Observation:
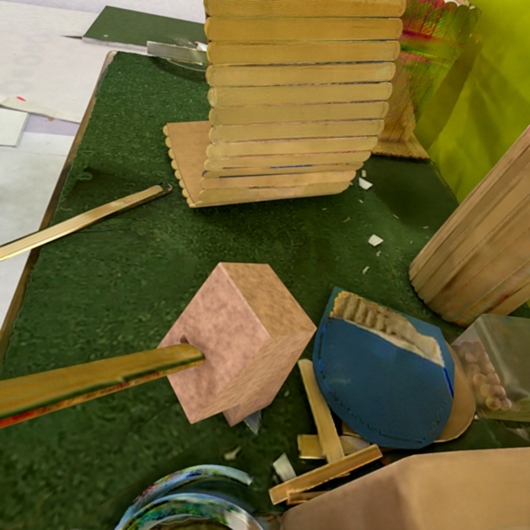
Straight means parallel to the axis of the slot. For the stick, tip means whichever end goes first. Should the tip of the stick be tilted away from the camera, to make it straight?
No
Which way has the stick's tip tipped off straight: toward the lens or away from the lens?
Away from the lens, by 13.5°.
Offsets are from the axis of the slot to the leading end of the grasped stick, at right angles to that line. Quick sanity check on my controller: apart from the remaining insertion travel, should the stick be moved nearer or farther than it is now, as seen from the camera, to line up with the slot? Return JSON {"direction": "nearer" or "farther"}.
{"direction": "farther"}
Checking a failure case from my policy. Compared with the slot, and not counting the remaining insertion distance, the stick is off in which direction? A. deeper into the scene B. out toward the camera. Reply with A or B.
B
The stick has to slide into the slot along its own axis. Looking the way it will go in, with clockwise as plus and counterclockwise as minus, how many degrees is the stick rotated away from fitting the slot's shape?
-18.9°
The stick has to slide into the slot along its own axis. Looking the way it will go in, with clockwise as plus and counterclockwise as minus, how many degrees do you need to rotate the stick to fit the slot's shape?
+18.9°
